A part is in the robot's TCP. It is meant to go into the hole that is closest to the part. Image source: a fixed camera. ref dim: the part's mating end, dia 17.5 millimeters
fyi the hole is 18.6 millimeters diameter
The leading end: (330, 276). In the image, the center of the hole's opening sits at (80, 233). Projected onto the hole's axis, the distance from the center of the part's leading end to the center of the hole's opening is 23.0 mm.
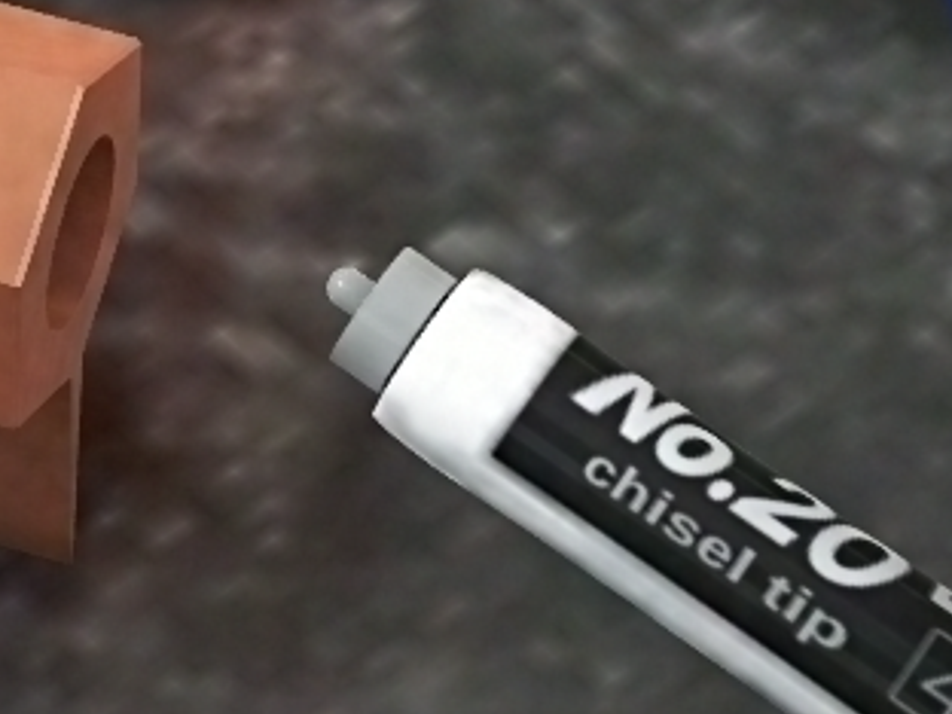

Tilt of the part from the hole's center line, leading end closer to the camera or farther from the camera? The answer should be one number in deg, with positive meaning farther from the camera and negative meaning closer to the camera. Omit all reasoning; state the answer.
-5
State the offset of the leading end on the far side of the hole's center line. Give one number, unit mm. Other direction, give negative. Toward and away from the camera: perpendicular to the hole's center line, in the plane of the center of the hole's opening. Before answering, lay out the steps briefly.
Leading end at (330, 276), hole at (80, 233)
Gap along the axis ≈ 23.0 mm
Pushed straight in, it lands at (90, 211)
Its miss has a component of 3.7 px farther from the camera
Scale that way ≈ 2.38 px/mm
Offset = 3.7 / 2.38 = 1.6 mm
Answer: 1.6
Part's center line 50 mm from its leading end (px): (787, 595)
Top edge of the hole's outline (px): (107, 134)
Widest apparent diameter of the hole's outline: 205 px
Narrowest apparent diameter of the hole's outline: 44 px
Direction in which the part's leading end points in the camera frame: [-0.82, -0.57, 0.11]
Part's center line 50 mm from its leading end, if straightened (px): (867, 421)
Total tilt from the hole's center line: 20 degrees
